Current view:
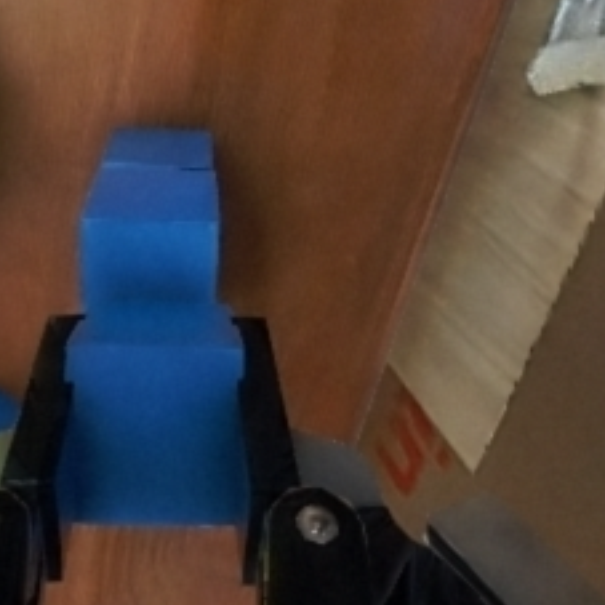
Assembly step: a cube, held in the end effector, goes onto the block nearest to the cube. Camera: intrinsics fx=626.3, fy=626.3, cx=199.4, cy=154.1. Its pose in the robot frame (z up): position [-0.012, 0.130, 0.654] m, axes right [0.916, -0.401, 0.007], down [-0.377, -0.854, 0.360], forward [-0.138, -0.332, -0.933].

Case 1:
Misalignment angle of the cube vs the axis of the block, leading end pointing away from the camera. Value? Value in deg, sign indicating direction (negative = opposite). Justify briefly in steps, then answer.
Leading end at (158,373)
20 mm back along its center line: (155,413)
If it were straight, that would be at (152,450)
The difference has a component of 31.6 px nearer to the camera
At about 4.41 px/mm, that's 31.6 / 4.41 = 7.2 mm
Its rear end leans asin(7.2 / 20) = 21° that way, so its leading end points further from the camera
Answer: 21
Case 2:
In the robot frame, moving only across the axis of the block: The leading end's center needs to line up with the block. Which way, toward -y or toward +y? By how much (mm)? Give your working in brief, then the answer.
Move to the right ≈ -3.1 mm, along [0.87, -0.49, 0.00]
Move further from the camera ≈ 0.9 mm, along [-0.49, -0.87, 0.00]
y: -3.1 × -0.49 + 0.9 × -0.87 = 0.7 mm
Answer: +y, 0.7 mm
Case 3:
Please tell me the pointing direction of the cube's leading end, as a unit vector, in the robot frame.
[-0.17, -0.31, -0.93]
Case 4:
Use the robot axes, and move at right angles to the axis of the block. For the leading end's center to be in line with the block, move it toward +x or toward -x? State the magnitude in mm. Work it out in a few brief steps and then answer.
Move to the right ≈ -3.1 mm, along [0.87, -0.49, 0.00]
Move further from the camera ≈ 0.9 mm, along [-0.49, -0.87, 0.00]
x: -3.1 × 0.87 + 0.9 × -0.49 = -3.1 mm
Answer: -x, 3.1 mm
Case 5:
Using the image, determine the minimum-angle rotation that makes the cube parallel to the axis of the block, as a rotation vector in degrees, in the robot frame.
[18, -10, 0]
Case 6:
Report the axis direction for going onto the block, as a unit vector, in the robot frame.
[0.00, 0.00, -1.00]
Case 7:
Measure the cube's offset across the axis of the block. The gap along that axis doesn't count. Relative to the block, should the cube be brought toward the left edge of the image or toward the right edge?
It should be brought toward the left edge.
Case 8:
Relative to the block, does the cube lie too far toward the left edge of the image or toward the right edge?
It lies too far toward the right edge.
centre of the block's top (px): (147,341)
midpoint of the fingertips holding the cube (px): (158,353)
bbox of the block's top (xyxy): [77, 218, 220, 447]
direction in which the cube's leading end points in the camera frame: [-0.04, 0.00, 1.00]
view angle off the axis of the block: 38 degrees
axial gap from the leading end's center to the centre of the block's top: 10.8 mm
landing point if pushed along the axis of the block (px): (161,339)
